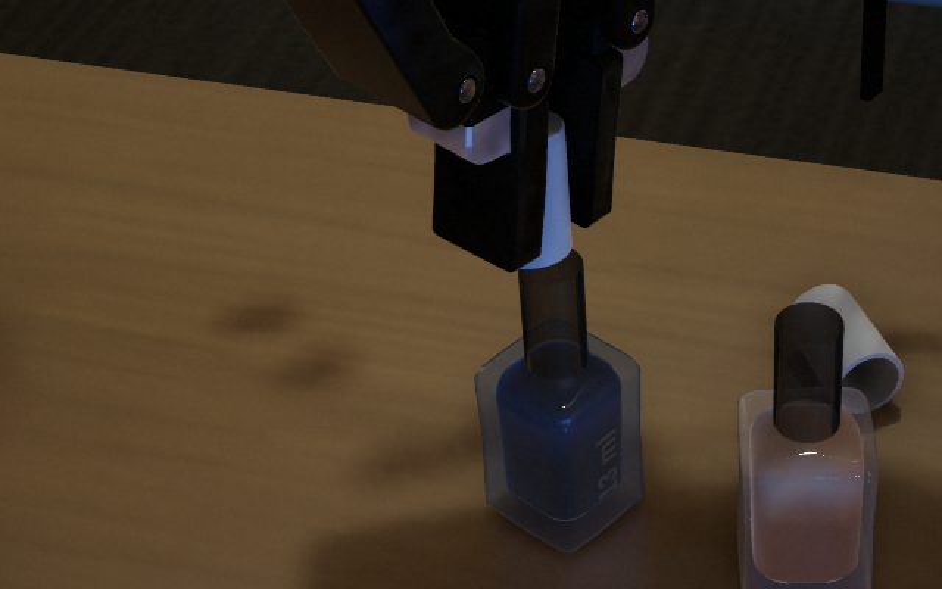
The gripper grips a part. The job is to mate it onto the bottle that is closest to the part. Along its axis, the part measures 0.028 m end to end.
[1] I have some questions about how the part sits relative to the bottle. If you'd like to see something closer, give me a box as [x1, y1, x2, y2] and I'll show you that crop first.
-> [430, 130, 630, 330]
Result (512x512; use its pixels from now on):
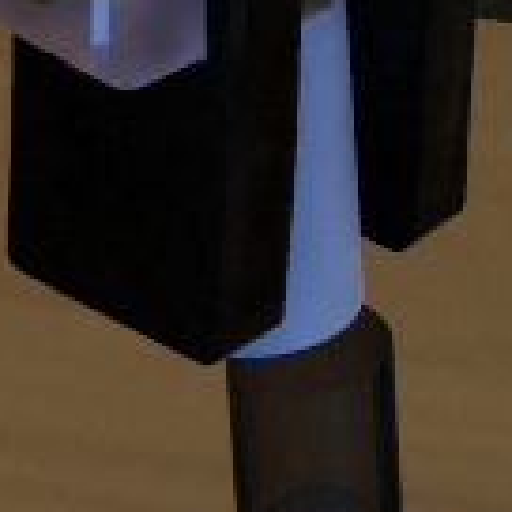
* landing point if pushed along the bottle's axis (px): (256, 348)
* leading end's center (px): (253, 301)
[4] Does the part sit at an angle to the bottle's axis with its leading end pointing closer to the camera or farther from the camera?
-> closer
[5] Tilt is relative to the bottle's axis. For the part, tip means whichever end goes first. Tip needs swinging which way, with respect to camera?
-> Away from the camera.
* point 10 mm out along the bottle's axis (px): (301, 241)
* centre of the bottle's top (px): (308, 343)
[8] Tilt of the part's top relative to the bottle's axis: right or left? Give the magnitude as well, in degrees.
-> 0.6° right
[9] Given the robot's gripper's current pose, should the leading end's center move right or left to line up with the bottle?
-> right
